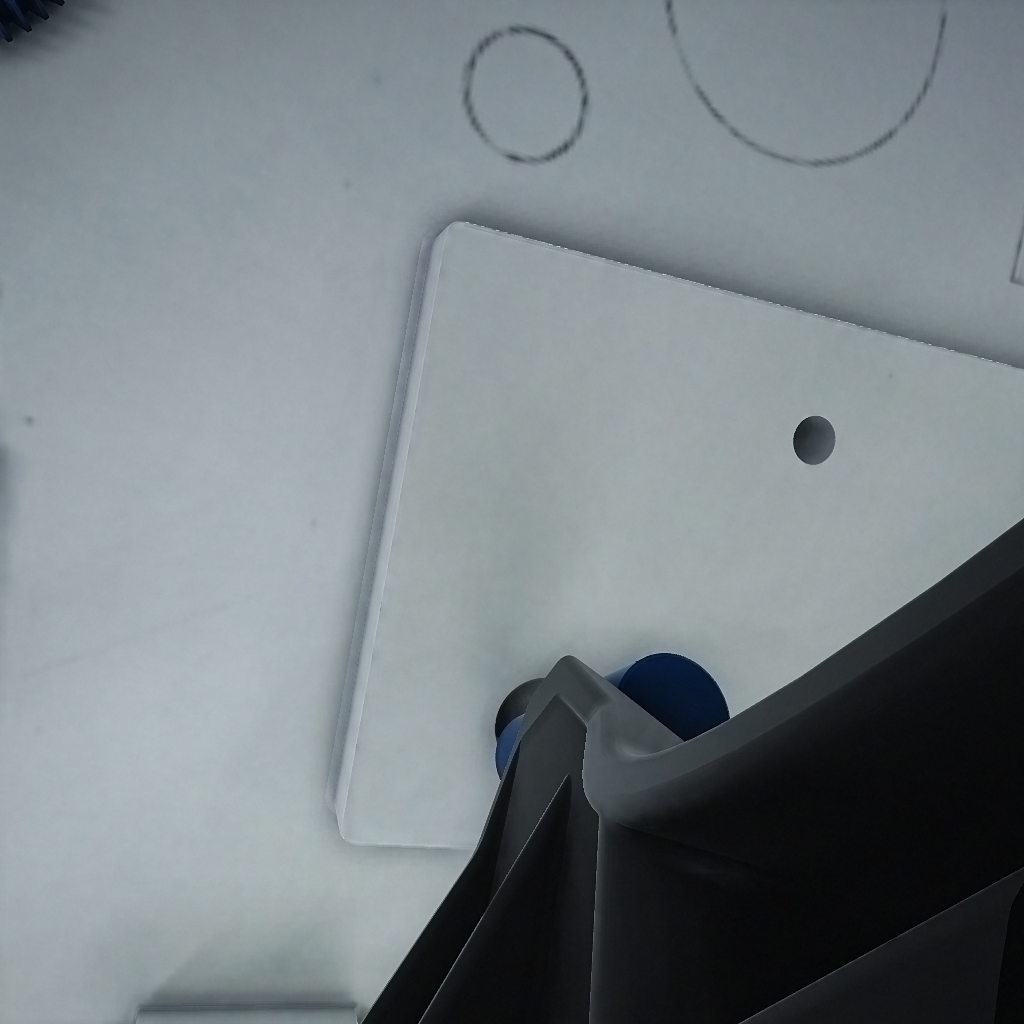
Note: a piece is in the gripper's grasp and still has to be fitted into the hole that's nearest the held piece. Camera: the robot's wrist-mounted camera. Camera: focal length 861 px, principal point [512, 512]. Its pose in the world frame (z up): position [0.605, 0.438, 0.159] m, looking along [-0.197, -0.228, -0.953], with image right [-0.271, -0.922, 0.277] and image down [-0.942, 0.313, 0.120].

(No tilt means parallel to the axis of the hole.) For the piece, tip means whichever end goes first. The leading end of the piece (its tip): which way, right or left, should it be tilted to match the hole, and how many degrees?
Right, 4.0°

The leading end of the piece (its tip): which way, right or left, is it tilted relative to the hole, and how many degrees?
Left, 4.0°

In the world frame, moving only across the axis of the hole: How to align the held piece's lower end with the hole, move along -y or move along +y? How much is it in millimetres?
3.1 mm -y

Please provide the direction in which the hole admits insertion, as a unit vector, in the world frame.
[0.00, 0.00, -1.00]

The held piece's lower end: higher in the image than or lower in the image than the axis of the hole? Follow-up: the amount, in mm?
4.5 mm lower

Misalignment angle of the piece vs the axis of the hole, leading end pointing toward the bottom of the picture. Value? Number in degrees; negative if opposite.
28.0

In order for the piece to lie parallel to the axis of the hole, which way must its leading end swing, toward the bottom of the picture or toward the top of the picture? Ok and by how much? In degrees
28.0° up

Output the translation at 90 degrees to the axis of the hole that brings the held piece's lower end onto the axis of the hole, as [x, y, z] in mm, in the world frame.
[3.8, -3.1, 0.0]

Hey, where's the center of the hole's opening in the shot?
[541, 724]

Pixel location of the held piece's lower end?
[538, 759]

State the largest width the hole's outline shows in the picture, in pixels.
96

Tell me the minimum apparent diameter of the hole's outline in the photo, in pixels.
85

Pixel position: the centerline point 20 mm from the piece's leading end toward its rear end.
[582, 745]

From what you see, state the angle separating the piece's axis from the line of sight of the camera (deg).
20.8

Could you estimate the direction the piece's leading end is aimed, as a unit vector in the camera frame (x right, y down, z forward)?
[-0.31, 0.36, 0.88]

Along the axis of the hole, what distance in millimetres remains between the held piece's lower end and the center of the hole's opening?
4.4 mm

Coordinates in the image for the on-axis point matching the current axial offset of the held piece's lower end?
[549, 733]

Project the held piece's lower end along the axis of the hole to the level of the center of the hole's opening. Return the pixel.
[531, 749]
